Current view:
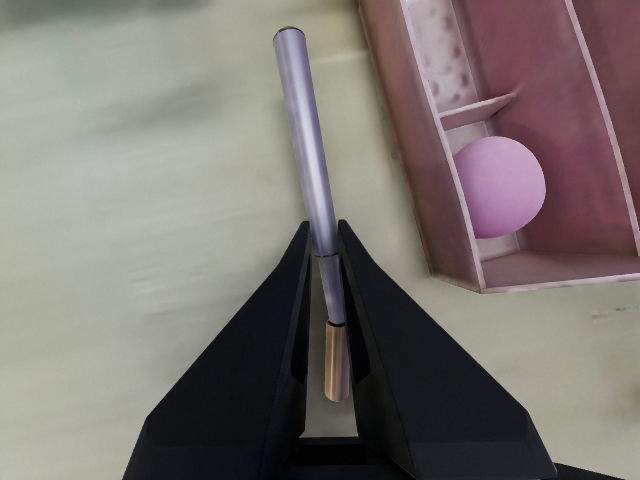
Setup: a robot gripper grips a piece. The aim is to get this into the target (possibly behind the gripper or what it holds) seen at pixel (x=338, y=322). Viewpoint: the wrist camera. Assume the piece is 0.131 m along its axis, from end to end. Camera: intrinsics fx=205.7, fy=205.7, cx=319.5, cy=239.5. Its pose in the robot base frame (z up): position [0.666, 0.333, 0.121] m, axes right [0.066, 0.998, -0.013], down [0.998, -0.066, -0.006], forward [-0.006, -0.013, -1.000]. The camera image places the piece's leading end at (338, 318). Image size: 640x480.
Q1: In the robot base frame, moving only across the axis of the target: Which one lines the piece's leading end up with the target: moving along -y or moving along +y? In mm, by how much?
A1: 0.0 mm
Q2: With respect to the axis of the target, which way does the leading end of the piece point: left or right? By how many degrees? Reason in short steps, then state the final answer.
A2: Leading end at (338, 318)
50 mm back along its center line: (322, 228)
If it were straight, that would be at (340, 226)
The difference has a component of 17.4 px left
At about 1.93 px/mm, that's 17.4 / 1.93 = 9.0 mm
Its tail end leans asin(9.0 / 50) = 10° that way, so its leading end points right
So: Right, 10°
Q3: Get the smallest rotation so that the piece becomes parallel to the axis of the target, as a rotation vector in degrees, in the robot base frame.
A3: [-1, -12, -12]
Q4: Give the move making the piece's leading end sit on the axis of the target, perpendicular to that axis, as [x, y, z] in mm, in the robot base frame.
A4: [0.0, 0.0, -1.6]
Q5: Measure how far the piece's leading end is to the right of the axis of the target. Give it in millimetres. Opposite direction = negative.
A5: 0.1
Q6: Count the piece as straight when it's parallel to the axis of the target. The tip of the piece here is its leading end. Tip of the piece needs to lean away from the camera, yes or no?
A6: No
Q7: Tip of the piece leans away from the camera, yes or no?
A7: Yes
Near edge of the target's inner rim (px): (338, 326)
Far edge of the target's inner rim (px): (338, 318)
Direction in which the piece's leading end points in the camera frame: [0.18, 0.96, 0.20]
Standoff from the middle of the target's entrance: 2.9 mm
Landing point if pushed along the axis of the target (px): (338, 323)
